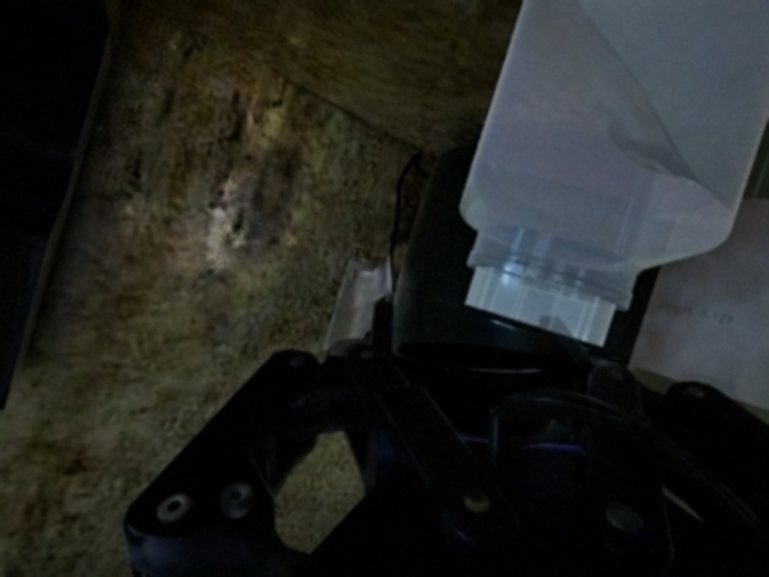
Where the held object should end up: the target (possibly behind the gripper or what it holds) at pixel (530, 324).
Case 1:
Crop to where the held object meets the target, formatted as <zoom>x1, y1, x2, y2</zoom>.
<zoom>340, 140, 700, 500</zoom>
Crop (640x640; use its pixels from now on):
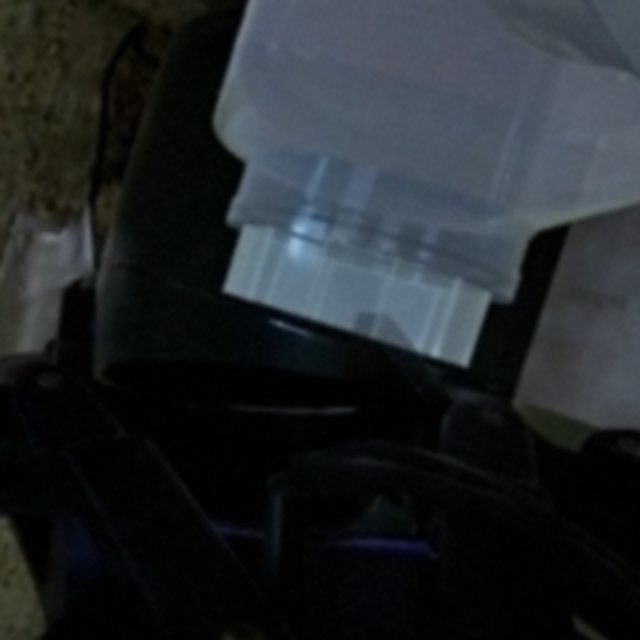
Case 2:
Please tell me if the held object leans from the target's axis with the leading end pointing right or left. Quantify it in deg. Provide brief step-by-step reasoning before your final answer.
Leading end at [232, 381]
10 mm back along its center line: [228, 433]
If it were straight, that would be at [216, 431]
The difference has a component of 12.2 px right
At about 5.35 px/mm, that's 12.2 / 5.35 = 2.3 mm
Its rear end leans asin(2.3 / 10) = 13° that way, so its leading end points left
Answer: left, 13°
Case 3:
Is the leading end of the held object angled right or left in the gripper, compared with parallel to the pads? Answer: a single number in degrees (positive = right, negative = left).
0
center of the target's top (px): [339, 327]
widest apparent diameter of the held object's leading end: 298 px
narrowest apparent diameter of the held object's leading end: 46 px
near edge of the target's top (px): [345, 330]
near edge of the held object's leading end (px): [217, 407]
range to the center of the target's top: 16.9 cm
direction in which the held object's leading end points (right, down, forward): [0.06, -1.00, -0.02]
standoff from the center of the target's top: 15.9 mm
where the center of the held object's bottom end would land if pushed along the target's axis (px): [257, 302]
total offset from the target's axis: 21.9 mm
